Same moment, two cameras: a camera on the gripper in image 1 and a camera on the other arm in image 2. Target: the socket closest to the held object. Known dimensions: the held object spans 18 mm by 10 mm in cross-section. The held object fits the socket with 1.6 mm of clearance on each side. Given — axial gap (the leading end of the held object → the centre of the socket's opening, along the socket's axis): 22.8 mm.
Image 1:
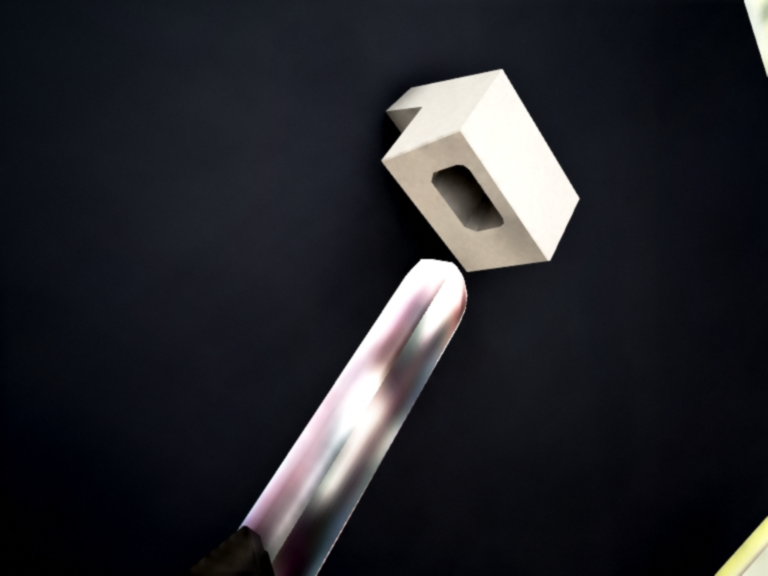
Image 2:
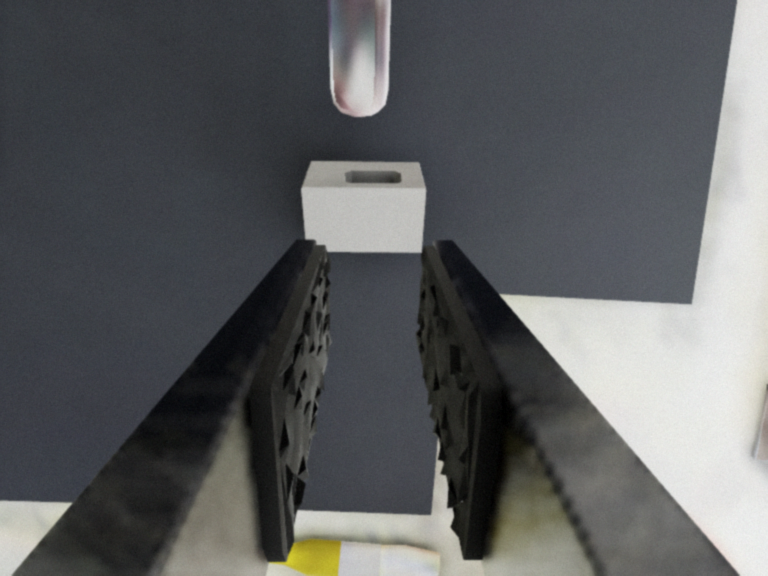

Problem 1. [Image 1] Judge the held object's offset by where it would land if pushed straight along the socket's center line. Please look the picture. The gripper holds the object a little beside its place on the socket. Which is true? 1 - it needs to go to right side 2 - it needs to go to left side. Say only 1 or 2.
2
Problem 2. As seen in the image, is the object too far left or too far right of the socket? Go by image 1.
Too far right
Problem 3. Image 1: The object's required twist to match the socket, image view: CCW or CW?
CCW
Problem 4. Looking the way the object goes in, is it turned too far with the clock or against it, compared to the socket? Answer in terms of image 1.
With it
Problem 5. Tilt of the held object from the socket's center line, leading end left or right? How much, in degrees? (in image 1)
Right, 0.9°
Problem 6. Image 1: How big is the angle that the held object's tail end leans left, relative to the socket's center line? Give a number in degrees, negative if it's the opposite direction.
0.9
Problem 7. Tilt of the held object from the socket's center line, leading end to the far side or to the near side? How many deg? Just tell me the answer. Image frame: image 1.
Near side, 0.7°
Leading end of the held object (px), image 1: (449, 273)
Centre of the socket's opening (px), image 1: (466, 200)
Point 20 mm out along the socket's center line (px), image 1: (433, 253)
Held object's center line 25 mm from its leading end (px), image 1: (398, 355)
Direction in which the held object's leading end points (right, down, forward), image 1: [0.50, -0.73, 0.47]
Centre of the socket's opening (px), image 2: (372, 176)
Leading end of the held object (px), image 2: (359, 115)
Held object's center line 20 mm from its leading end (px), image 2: (359, 48)
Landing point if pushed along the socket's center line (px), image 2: (360, 179)
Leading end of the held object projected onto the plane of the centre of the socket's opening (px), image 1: (486, 210)
